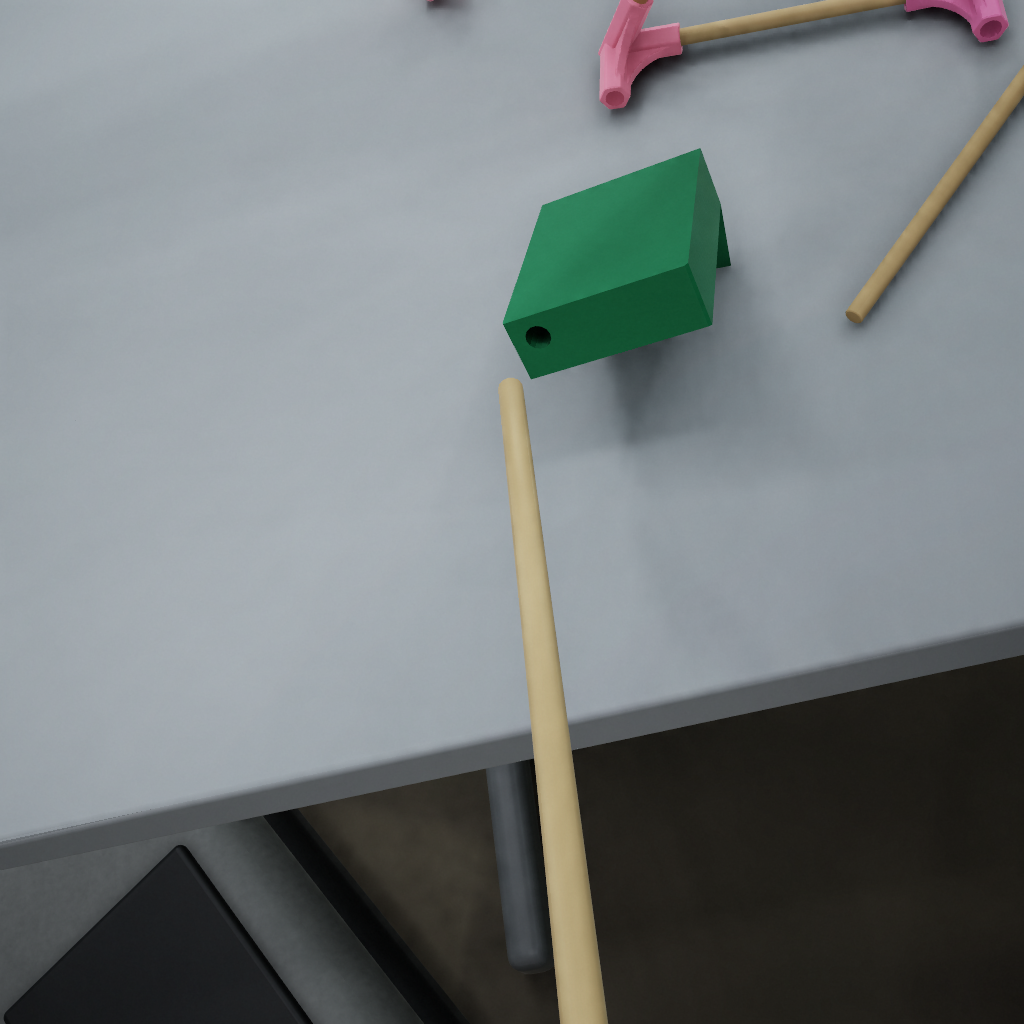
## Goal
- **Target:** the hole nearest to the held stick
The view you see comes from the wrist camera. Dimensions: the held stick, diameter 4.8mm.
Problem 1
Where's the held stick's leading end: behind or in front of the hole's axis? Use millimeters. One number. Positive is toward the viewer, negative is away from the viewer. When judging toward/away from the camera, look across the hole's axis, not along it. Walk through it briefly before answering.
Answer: Leading end at (510, 387), hole at (538, 337)
Gap along the axis ≈ 32.3 mm
Pushed straight in, it lands at (536, 302)
Its miss has a component of 32.6 px toward the viewer
Scale that way ≈ 4.05 px/mm
Offset = 32.6 / 4.05 = 8.0 mm
=> 8.0

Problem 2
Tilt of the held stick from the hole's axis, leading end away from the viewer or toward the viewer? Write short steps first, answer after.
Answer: Leading end at (510, 387)
50 mm back along its center line: (529, 548)
If it were straight, that would be at (457, 564)
The difference has a component of 28.5 px toward the viewer
At about 4.68 px/mm, that's 28.5 / 4.68 = 6.1 mm
Its rear end leans asin(6.1 / 50) = 7° that way, so its leading end points away from the viewer
=> Away

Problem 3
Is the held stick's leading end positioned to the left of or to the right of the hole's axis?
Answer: Left

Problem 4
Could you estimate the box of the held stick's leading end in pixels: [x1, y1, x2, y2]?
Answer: [497, 376, 523, 398]

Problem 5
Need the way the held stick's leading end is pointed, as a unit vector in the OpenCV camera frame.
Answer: [-0.06, -0.59, 0.81]
